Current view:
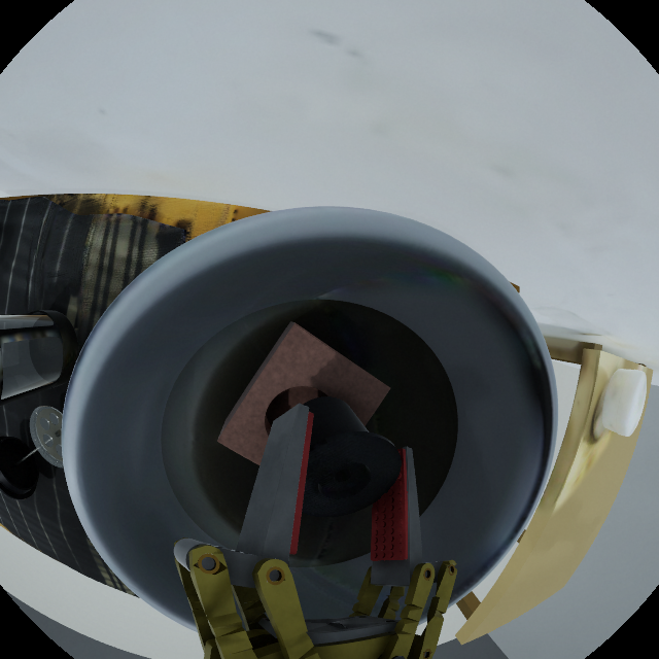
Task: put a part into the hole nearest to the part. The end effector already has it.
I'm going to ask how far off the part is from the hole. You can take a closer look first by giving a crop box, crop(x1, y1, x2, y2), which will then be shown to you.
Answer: crop(220, 330, 410, 520)
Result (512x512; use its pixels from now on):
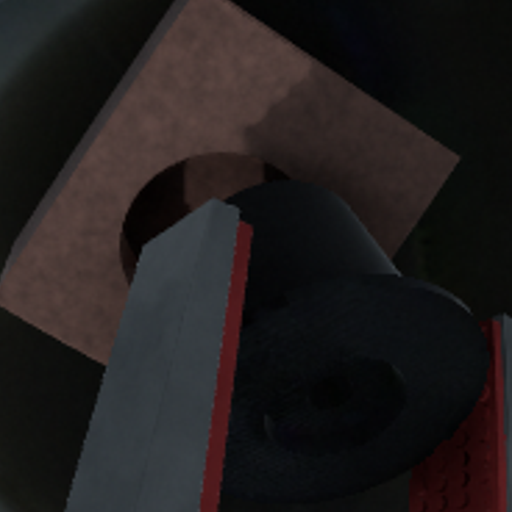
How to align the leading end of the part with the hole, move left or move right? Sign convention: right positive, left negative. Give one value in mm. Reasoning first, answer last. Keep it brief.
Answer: Leading end at x=275, y=254, hole at x=220, y=248
Gap along the axis ≈ 7.0 mm
Pushed straight in, it lands at x=269, y=242
Its miss has a component of 47.6 px right
Scale that way ≈ 4.66 px/mm
Offset = 47.6 / 4.66 = 10.2 mm
Answer: -10.2
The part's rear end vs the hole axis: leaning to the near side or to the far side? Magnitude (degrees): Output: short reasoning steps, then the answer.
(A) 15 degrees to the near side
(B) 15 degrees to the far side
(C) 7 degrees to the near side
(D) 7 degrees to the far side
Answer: Leading end at x=275, y=254
30 mm back along its center line: x=313, y=351
If it were straight, that would be at x=307, y=316
The difference has a component of 37.8 px to the far side
At about 4.86 px/mm, that's 37.8 / 4.86 = 7.8 mm
Its rear end leans asin(7.8 / 30) = 15° that way, so its leading end points to the near side
Answer: B
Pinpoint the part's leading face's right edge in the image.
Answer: x=357, y=223
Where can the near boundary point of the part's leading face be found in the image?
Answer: x=248, y=186
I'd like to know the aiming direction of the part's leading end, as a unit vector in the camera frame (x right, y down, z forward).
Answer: [-0.24, -0.30, 0.92]
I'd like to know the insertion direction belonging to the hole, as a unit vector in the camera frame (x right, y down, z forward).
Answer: [-0.20, -0.05, 0.98]
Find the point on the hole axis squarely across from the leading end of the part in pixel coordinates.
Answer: x=224, y=260
